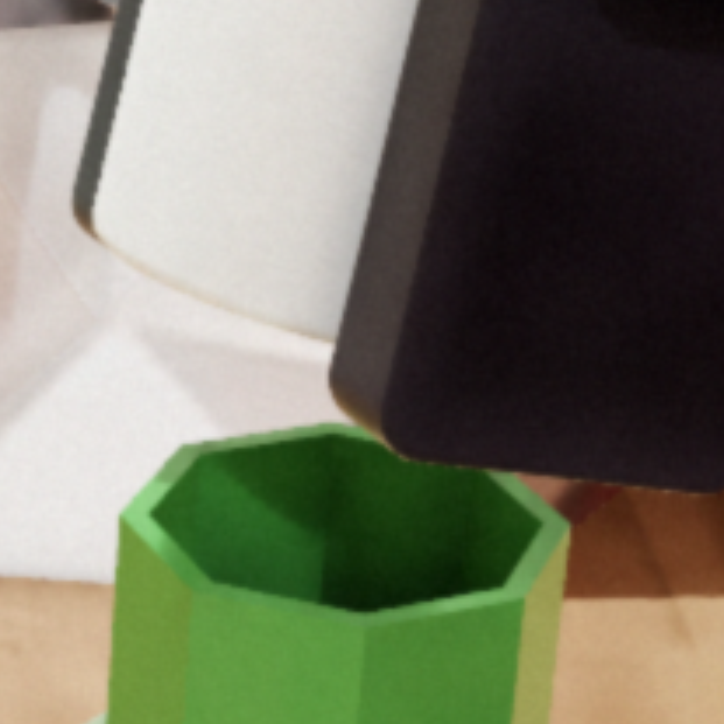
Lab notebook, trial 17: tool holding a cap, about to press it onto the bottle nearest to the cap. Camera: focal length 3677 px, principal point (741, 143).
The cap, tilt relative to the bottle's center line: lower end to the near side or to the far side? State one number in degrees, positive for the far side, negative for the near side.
-11

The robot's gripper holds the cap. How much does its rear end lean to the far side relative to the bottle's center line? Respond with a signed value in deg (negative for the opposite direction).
11

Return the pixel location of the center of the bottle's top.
(348, 518)

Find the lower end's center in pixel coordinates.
(364, 292)

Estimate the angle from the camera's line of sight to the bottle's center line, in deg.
63

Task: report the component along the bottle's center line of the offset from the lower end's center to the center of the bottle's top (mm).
13.8

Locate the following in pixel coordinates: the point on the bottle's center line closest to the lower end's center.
(367, 288)

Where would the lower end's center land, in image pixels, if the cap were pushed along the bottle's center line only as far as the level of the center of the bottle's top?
(345, 523)
